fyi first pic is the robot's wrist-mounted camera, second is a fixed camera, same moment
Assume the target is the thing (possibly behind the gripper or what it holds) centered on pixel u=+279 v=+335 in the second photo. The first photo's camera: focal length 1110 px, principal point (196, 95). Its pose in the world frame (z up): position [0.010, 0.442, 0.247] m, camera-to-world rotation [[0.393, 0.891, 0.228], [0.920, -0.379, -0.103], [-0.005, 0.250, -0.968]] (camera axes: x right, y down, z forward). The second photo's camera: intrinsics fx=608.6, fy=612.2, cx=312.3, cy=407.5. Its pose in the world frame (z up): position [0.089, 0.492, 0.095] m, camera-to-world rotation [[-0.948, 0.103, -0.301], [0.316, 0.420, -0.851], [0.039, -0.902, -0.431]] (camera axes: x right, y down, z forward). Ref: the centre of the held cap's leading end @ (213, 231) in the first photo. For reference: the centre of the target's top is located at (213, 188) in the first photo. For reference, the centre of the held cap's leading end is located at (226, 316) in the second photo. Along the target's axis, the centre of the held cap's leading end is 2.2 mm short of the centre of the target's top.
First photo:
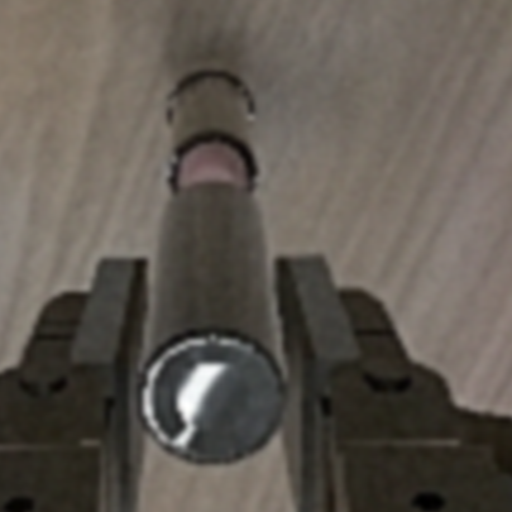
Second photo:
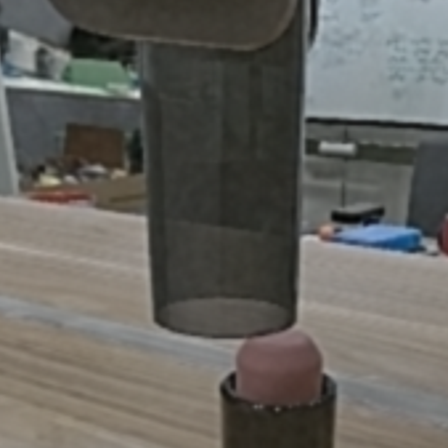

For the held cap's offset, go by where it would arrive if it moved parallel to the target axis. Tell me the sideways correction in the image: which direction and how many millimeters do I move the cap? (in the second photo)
Right, 7.0 mm
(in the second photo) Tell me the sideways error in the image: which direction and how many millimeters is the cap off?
Left, 7.0 mm
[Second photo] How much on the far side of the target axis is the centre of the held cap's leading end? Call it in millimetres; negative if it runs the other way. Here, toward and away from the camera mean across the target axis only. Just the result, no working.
1.2
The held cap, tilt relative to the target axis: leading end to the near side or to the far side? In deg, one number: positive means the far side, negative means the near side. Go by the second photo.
0
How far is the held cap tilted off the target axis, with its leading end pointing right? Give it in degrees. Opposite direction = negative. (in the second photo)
-1
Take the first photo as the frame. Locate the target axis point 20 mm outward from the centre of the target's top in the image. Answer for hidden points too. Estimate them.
(214, 231)
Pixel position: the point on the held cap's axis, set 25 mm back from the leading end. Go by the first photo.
(213, 292)
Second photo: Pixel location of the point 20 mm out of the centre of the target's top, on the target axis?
(282, 171)
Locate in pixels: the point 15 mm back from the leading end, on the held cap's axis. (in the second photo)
(224, 193)
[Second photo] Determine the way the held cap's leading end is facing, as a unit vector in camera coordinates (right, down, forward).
[-0.05, 0.91, 0.42]
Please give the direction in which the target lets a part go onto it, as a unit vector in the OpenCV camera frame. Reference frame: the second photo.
[-0.04, 0.90, 0.43]
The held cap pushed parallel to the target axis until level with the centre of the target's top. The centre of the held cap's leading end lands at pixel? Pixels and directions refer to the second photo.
(226, 332)
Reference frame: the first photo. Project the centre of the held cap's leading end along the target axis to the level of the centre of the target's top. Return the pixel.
(213, 227)
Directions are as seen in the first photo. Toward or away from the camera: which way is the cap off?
Away from the camera
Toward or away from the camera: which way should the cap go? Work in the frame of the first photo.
Toward the camera
